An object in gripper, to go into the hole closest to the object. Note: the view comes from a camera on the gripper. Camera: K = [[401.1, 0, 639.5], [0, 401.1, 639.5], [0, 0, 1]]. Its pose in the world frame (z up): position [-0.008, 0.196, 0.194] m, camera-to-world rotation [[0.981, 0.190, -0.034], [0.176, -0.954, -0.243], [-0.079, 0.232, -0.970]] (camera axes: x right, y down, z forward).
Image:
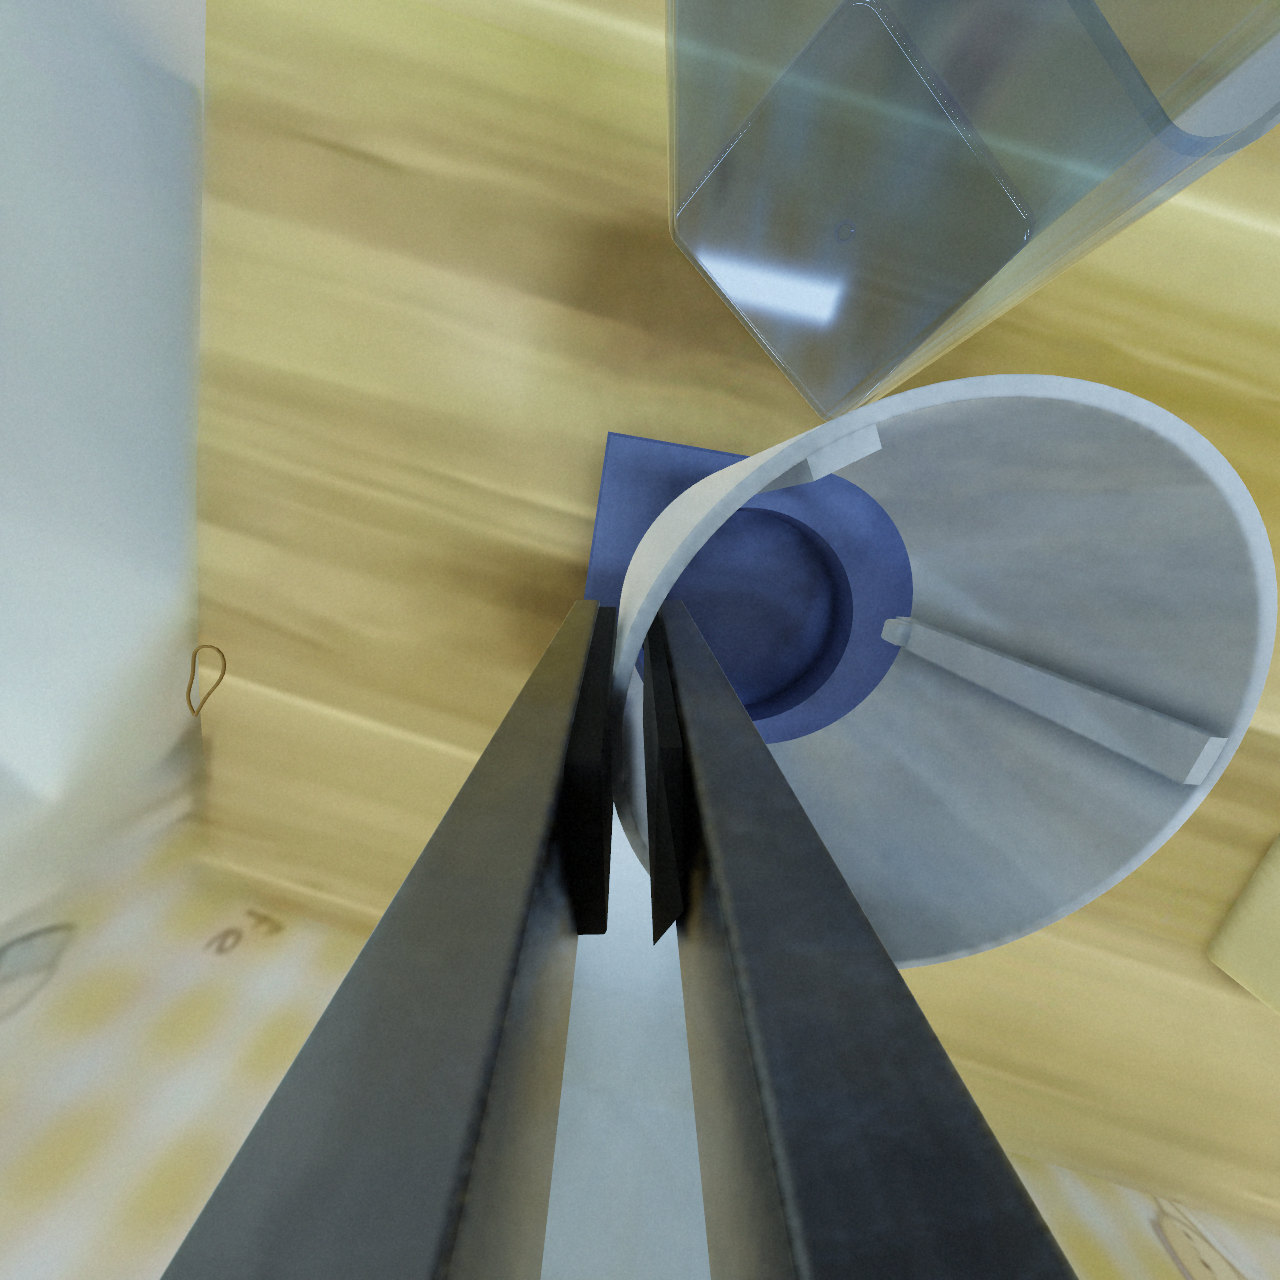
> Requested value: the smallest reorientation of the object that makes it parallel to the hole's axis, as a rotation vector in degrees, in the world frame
[-3, -7, 0]
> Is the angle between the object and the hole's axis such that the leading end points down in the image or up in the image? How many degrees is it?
4° up
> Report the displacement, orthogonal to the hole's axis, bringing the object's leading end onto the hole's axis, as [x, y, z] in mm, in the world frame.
[1.2, -8.9, 0.0]
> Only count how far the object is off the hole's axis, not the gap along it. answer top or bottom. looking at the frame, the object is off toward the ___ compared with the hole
top
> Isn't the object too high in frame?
Yes
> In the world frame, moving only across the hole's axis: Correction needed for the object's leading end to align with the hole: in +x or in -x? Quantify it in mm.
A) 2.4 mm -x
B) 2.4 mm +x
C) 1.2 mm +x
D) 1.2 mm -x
C
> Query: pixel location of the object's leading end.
(769, 620)
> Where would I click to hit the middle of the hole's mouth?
(739, 621)
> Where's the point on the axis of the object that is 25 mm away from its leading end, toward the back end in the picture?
(807, 650)
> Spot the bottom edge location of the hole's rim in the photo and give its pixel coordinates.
(733, 722)
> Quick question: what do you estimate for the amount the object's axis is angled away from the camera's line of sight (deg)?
24
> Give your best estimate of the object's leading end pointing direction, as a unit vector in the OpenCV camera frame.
[-0.02, -0.31, 0.95]
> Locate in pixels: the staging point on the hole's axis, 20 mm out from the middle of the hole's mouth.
(749, 632)
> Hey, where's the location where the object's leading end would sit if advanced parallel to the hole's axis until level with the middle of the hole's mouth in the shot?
(742, 598)
